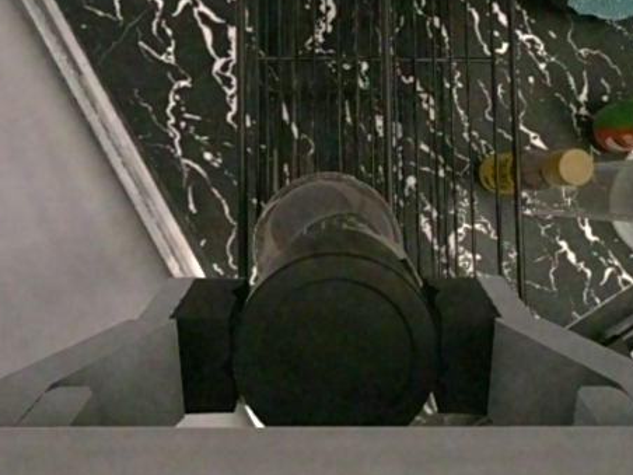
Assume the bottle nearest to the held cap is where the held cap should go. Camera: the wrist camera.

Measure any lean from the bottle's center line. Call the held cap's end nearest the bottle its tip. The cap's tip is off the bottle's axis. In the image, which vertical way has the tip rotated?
Up
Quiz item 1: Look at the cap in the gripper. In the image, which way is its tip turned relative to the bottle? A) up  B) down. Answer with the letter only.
A
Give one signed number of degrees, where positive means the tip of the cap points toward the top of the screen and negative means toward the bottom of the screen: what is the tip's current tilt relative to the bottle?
6
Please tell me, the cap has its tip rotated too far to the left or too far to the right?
Too far to the right.
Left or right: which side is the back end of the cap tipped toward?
Left
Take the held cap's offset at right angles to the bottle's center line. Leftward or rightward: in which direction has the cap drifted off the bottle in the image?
Leftward
